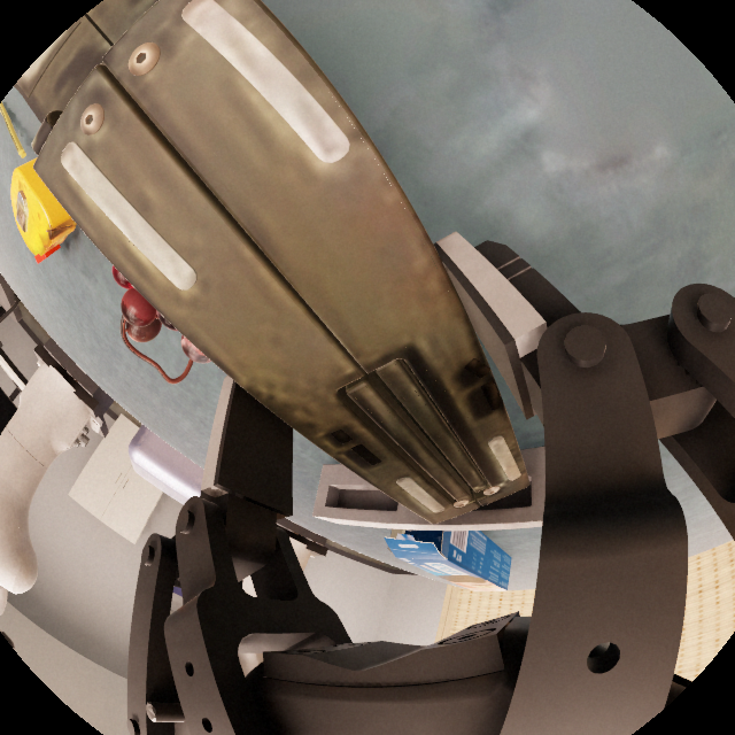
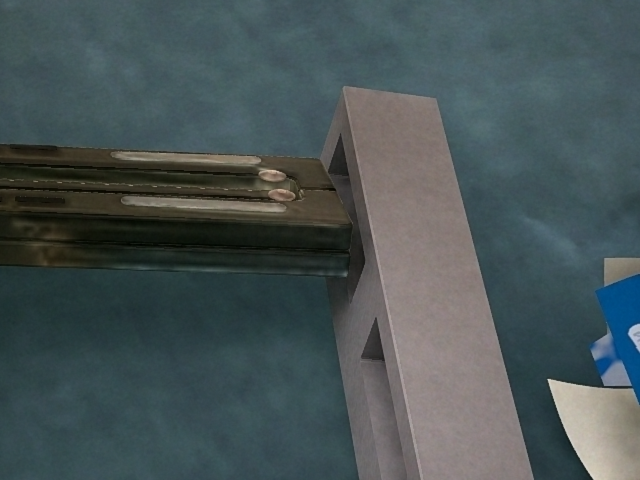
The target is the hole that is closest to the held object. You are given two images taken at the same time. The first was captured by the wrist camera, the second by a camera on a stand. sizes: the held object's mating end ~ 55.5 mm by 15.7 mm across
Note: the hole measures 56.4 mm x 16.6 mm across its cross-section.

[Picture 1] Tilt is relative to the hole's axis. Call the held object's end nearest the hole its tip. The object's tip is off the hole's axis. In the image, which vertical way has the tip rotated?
Down

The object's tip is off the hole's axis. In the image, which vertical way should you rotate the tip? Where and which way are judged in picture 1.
Up

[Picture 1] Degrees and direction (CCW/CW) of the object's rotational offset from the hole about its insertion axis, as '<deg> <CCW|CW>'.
20 CCW

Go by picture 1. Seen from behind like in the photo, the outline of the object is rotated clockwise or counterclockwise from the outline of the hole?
counterclockwise

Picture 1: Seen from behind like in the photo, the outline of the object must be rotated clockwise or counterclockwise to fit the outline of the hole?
clockwise
